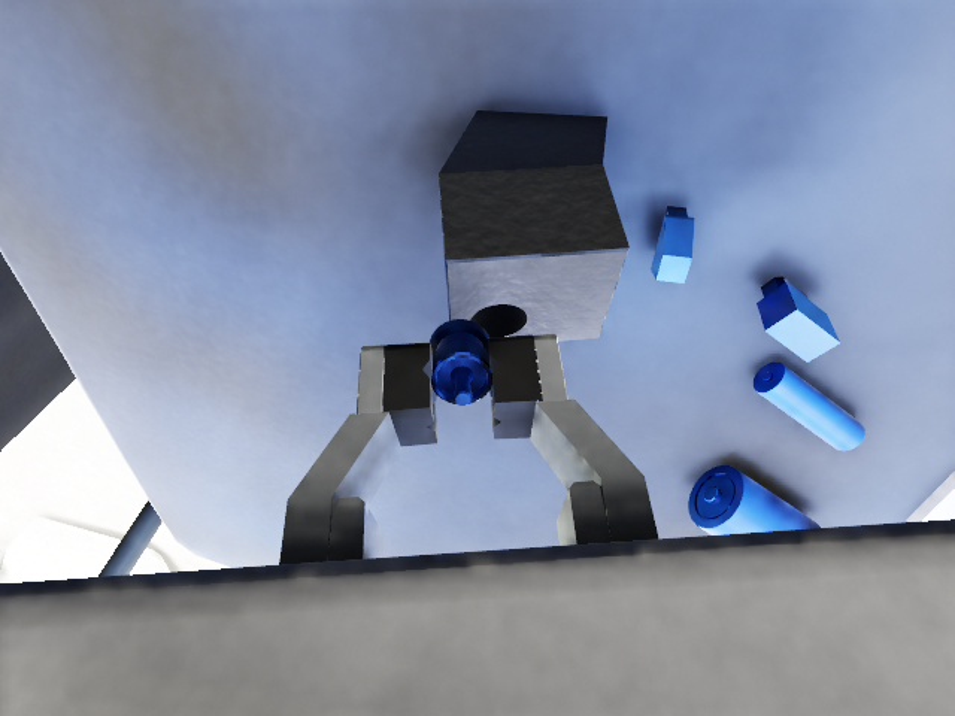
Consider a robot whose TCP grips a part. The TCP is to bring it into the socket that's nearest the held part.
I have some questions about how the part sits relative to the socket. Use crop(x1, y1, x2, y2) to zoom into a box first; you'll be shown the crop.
crop(300, 200, 600, 500)
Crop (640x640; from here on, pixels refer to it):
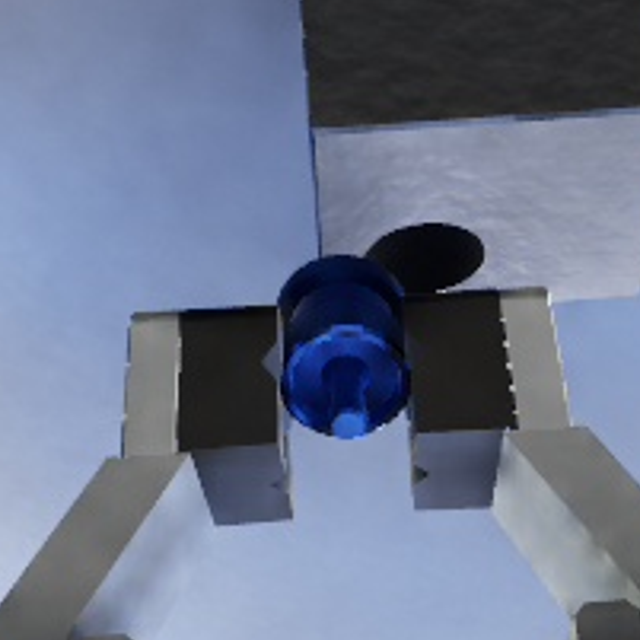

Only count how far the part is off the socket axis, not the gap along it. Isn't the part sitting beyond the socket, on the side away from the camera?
No

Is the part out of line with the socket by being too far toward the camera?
Yes

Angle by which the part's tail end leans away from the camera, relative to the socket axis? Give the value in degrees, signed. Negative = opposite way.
-28

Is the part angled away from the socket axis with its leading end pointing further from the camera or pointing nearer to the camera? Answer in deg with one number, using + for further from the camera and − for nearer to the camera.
28
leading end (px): (341, 310)
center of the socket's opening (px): (424, 260)
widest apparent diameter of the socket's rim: 123 px
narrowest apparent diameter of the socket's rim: 70 px
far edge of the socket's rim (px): (426, 293)
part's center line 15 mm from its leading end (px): (345, 383)
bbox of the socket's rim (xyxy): [362, 222, 485, 294]
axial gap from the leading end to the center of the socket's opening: 16.9 mm
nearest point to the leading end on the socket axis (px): (439, 371)
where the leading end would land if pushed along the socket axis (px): (330, 192)
